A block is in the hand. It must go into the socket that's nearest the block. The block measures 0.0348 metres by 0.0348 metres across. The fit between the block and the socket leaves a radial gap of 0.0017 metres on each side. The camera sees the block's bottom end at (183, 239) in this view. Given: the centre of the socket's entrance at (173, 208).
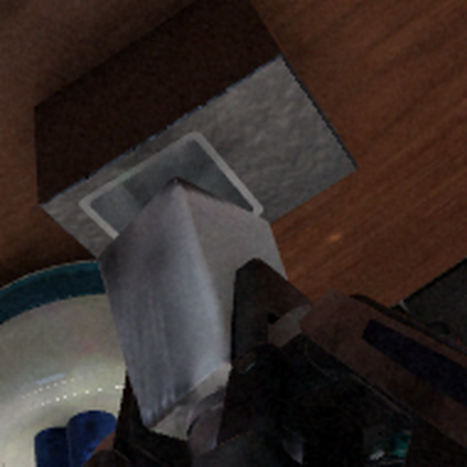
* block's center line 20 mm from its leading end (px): (199, 292)
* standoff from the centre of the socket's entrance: 25.7 mm
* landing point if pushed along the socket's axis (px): (167, 180)
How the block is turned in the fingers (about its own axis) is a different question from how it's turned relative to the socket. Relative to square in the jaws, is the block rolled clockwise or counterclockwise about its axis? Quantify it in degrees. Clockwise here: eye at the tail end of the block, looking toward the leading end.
6° counterclockwise
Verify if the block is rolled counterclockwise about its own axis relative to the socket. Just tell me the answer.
yes
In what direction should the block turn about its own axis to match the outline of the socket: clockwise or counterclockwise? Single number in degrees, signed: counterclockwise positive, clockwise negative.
-19
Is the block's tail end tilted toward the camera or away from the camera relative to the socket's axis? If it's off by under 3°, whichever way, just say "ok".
ok
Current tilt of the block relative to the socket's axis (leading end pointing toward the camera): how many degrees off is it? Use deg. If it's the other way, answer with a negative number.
-1
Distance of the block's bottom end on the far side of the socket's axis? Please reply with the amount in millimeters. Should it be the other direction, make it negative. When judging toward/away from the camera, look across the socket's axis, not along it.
-11.7
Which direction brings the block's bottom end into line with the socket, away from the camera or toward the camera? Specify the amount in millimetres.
11.7 mm away
